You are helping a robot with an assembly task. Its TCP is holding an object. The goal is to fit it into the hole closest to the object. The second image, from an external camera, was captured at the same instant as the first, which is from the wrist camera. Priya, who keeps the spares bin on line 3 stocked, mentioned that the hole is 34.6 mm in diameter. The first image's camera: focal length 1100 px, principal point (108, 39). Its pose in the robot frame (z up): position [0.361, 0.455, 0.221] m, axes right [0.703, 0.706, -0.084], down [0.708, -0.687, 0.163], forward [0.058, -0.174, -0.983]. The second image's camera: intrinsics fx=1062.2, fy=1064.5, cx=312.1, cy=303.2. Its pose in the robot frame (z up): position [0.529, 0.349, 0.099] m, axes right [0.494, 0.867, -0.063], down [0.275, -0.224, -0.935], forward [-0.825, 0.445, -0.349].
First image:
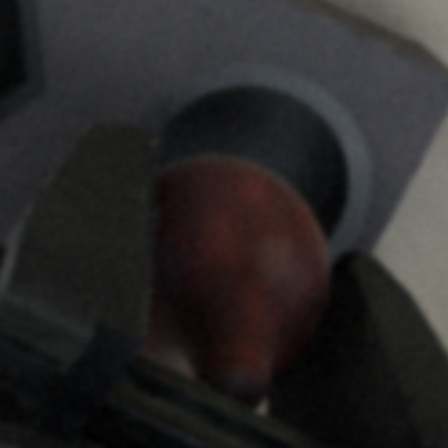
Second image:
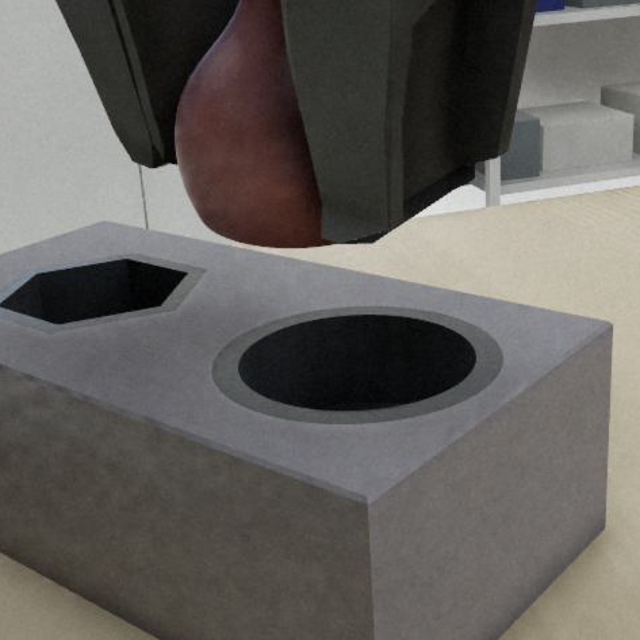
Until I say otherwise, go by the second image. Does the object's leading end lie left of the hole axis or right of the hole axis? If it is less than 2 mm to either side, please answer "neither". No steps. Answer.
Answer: Left

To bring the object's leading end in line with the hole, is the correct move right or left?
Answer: Right

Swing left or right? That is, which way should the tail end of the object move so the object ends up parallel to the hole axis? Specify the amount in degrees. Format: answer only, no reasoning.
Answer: 1° left

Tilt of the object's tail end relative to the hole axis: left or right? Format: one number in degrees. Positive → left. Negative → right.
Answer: -1

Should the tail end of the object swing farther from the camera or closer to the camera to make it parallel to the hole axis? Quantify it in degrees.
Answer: 9° farther

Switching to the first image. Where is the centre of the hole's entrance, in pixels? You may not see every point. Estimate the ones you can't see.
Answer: (247, 183)

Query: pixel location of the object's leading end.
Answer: (210, 238)

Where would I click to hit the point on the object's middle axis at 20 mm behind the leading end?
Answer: (221, 308)

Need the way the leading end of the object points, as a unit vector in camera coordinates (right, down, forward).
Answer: [0.02, -0.30, 0.95]

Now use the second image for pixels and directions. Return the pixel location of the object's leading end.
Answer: (299, 204)

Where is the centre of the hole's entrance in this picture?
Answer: (356, 357)

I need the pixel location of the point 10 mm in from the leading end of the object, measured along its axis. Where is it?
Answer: (296, 135)

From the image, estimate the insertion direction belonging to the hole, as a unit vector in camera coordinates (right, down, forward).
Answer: [0.06, 0.94, 0.35]

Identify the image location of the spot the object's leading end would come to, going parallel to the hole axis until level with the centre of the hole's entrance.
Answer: (310, 360)

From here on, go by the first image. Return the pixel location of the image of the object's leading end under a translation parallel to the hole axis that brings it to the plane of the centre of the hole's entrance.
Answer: (209, 192)

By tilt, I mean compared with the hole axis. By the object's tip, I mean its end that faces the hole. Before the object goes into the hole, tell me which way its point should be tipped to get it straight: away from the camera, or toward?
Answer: Away

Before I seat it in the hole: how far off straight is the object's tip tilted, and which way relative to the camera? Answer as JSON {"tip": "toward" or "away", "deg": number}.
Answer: {"tip": "toward", "deg": 8}

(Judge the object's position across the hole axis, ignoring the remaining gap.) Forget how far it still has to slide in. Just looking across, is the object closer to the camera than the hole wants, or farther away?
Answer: farther away

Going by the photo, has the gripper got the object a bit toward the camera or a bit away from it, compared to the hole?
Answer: A bit away from the camera, 1.3 mm.
